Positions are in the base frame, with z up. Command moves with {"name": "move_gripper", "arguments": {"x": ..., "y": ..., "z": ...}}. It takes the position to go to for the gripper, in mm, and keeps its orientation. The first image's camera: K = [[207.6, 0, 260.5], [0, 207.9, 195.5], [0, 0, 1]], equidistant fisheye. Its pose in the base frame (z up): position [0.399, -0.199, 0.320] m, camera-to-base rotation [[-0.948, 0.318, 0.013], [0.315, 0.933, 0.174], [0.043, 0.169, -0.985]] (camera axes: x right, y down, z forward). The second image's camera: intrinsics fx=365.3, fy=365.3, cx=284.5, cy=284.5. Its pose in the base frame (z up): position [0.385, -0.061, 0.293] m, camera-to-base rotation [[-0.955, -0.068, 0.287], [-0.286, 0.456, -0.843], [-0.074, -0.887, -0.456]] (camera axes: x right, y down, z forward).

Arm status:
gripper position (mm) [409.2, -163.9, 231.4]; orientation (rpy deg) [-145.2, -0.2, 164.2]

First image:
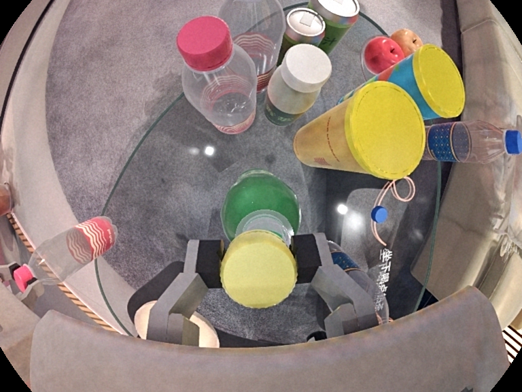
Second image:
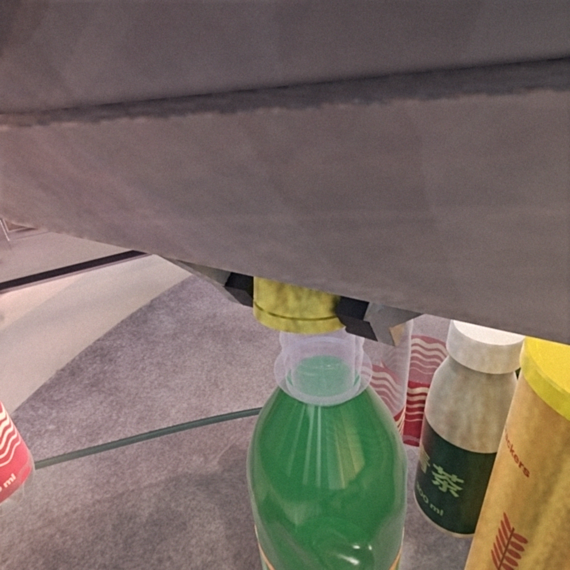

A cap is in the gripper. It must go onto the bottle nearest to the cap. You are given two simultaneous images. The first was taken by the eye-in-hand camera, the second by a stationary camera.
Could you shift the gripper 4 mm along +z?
{"name": "move_gripper", "arguments": {"x": 409.2, "y": -163.9, "z": 235.4}}

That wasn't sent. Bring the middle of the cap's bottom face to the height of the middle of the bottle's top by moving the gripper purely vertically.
{"name": "move_gripper", "arguments": {"x": 409.2, "y": -163.9, "z": 226.7}}
